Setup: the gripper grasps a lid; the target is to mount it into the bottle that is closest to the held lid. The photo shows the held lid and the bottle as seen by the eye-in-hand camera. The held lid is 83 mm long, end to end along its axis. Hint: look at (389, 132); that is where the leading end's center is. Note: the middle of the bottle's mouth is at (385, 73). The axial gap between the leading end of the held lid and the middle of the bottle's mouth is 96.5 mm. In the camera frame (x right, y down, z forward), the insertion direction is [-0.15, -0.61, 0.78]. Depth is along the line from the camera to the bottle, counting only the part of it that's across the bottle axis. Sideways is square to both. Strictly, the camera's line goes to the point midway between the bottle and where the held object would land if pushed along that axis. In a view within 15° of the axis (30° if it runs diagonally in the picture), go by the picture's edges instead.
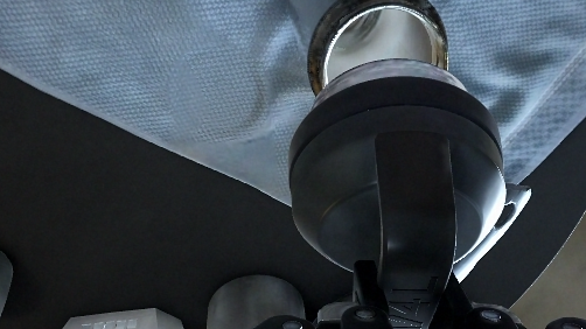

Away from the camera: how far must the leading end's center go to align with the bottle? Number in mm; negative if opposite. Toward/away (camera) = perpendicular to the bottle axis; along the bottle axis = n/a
20
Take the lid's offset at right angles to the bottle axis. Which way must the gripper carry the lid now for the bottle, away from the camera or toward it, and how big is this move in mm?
Away from the camera, 20 mm.
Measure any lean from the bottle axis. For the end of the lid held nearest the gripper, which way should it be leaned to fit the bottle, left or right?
right
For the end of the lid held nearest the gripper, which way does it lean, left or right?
left
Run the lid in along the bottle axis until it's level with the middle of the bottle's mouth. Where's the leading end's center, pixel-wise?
(348, 58)
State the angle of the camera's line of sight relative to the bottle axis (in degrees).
23°
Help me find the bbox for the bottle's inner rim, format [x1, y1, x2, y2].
[325, 7, 445, 131]
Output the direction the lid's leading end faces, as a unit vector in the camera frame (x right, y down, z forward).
[0.00, -0.82, 0.58]
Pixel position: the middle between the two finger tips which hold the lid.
(397, 286)
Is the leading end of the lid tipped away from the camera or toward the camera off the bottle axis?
toward
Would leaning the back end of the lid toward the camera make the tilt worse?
No
